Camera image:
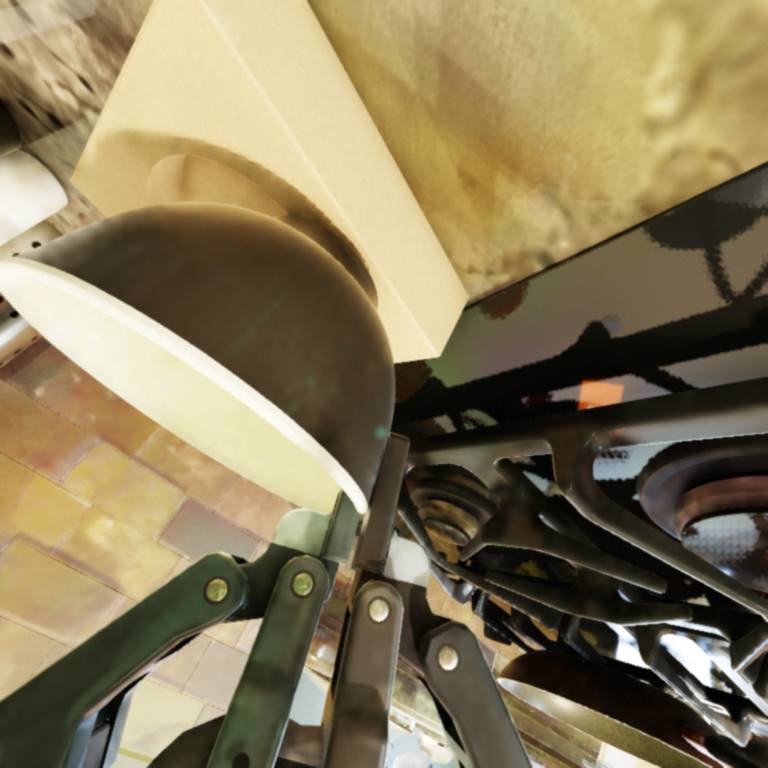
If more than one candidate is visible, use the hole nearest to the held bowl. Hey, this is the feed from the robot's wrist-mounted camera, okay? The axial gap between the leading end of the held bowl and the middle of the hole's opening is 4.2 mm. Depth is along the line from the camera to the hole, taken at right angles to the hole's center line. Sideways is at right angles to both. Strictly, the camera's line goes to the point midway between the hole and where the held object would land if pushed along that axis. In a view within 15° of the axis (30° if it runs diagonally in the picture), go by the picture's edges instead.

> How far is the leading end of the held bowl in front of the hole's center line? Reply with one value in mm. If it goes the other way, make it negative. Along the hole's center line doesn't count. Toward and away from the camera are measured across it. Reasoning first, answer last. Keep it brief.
Leading end at (317, 277), hole at (241, 266)
Gap along the axis ≈ 4.2 mm
Pushed straight in, it lands at (323, 271)
Its miss has a component of 53.6 px toward the viewer
Scale that way ≈ 1.45 px/mm
Offset = 53.6 / 1.45 = 37.0 mm
Answer: 37.0

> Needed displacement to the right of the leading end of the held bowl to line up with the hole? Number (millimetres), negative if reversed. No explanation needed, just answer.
-23.8

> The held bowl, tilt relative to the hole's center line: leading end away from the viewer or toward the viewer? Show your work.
If it were straight, the held bowl would be seen about 51° from end-on
It's seen about 56° from end-on
Its tail end leans 56 - 51 = 5° away from the viewer, so its leading end points toward the viewer
Answer: toward
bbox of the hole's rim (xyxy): [147, 154, 333, 342]
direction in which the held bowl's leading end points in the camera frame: [0.46, -0.76, 0.45]
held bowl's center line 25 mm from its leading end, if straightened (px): (281, 321)
